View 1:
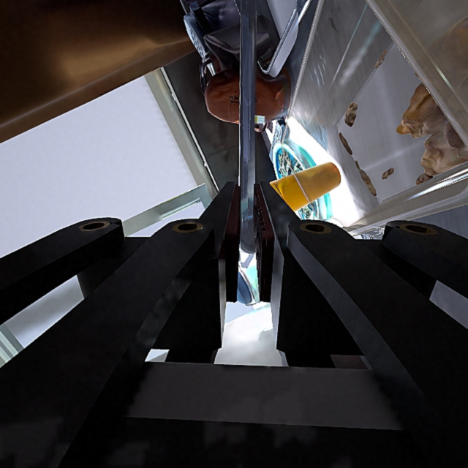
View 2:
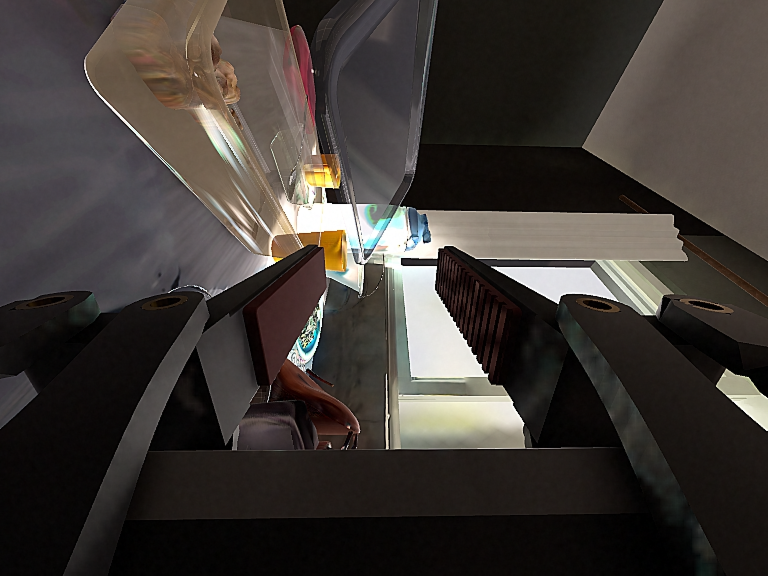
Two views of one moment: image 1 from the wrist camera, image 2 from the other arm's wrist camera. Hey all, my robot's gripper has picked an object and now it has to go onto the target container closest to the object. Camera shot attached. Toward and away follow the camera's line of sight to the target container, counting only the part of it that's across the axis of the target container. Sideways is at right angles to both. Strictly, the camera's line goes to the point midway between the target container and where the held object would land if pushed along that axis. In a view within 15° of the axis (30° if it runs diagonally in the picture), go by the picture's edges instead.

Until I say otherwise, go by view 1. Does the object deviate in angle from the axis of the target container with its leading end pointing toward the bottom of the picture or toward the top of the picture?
down

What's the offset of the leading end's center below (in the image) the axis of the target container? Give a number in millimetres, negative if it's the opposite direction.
-16

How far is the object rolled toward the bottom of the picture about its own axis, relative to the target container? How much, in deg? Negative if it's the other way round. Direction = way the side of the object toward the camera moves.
-2.7

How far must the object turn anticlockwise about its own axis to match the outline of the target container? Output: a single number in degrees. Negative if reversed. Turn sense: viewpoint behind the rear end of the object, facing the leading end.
-2.7

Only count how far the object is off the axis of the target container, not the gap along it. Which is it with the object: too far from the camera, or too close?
Too close to the camera, 10 mm.

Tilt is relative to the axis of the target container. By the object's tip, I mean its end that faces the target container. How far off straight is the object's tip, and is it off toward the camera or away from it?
7.2°, toward the camera

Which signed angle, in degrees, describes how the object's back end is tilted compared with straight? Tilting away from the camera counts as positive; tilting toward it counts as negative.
+7.2°
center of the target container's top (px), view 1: (331, 157)
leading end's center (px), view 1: (250, 179)
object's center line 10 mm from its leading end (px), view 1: (241, 180)
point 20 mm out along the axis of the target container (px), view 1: (315, 165)
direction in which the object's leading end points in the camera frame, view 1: [1.00, 0.01, -0.05]
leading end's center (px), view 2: (383, 149)
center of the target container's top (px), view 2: (297, 151)
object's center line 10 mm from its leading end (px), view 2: (392, 152)
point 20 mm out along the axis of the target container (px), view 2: (315, 151)
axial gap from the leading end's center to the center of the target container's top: 94 mm
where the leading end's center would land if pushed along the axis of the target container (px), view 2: (291, 147)
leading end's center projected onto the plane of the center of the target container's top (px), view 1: (330, 141)
